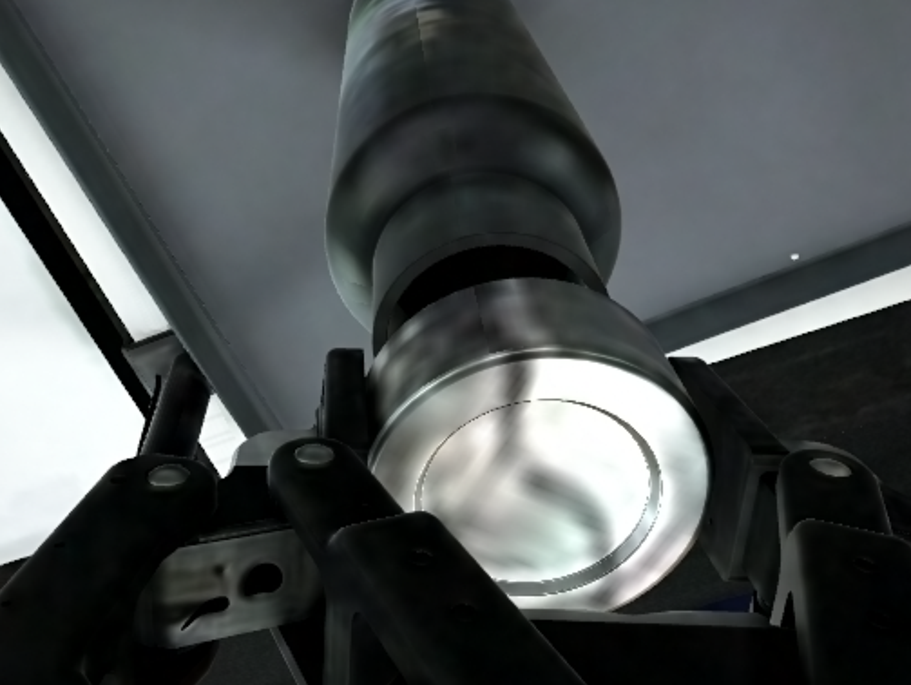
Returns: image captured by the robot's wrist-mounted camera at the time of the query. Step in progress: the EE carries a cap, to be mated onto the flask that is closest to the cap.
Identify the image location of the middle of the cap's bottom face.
[514, 418]
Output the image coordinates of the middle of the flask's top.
[493, 341]
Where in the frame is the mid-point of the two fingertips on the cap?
[506, 392]
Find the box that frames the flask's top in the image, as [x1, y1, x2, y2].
[372, 231, 616, 438]
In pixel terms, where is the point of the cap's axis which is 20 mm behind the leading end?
[534, 489]
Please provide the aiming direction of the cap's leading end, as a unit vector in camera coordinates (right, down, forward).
[-0.02, -0.44, 0.90]
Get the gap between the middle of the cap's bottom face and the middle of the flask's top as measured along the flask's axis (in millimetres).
22.1 mm
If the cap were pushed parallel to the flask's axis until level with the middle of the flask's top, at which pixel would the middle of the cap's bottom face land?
[499, 350]
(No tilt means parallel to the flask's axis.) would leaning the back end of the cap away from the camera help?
yes
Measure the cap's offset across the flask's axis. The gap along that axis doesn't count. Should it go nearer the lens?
Yes
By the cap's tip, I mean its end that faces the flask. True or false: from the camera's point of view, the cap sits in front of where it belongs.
False
